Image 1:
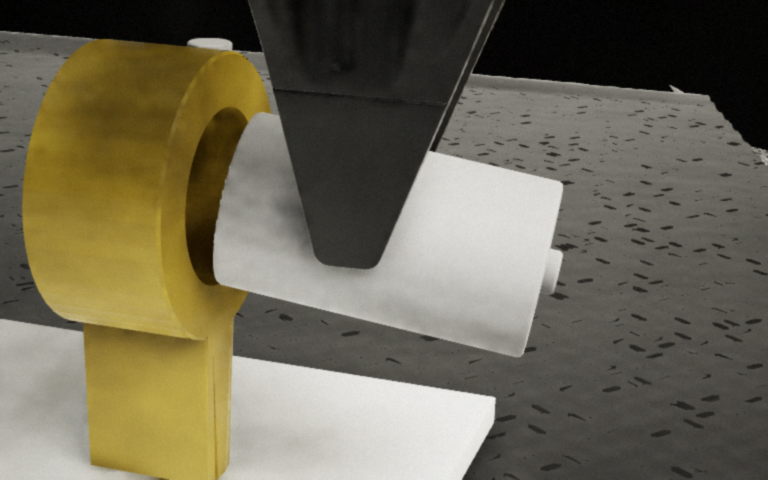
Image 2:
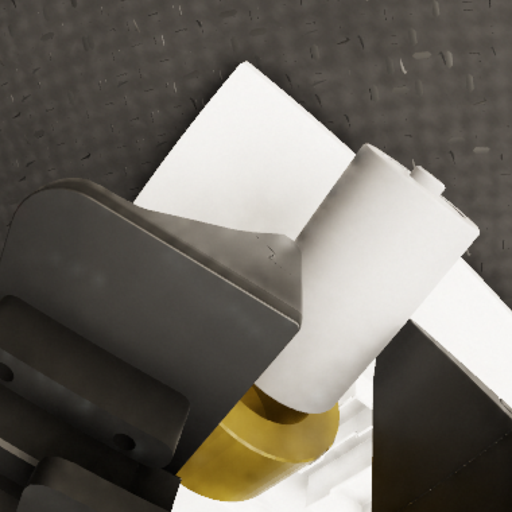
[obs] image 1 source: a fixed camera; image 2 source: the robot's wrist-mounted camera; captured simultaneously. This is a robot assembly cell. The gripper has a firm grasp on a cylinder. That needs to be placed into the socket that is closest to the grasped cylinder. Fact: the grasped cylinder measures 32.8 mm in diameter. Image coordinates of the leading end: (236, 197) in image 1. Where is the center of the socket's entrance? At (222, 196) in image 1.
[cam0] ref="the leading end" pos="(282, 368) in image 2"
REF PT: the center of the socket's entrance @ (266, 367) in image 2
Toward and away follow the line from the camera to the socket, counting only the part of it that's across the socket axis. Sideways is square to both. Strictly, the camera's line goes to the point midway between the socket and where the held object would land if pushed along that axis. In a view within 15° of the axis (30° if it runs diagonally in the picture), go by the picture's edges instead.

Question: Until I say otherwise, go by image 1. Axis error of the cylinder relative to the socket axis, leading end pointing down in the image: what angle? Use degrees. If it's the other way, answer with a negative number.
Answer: -6

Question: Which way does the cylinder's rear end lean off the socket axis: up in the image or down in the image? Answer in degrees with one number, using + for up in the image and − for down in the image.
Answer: -6

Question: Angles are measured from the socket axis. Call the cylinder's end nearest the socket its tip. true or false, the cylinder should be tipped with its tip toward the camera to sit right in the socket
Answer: false

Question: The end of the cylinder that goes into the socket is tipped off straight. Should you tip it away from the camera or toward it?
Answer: away

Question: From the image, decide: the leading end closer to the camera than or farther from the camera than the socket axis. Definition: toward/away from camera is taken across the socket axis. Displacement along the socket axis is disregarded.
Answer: closer

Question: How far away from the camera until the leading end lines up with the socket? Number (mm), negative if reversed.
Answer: 2.9
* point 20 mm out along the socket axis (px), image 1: (322, 209)
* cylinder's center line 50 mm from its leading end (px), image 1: (497, 259)
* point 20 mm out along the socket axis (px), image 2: (316, 324)
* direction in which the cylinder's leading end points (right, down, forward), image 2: [-0.55, 0.72, 0.42]
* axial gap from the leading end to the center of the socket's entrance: 4.0 mm
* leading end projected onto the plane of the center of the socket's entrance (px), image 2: (273, 376)
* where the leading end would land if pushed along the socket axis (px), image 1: (217, 194)

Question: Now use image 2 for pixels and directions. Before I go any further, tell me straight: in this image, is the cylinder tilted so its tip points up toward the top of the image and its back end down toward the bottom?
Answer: No

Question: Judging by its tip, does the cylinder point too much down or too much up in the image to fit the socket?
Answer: down
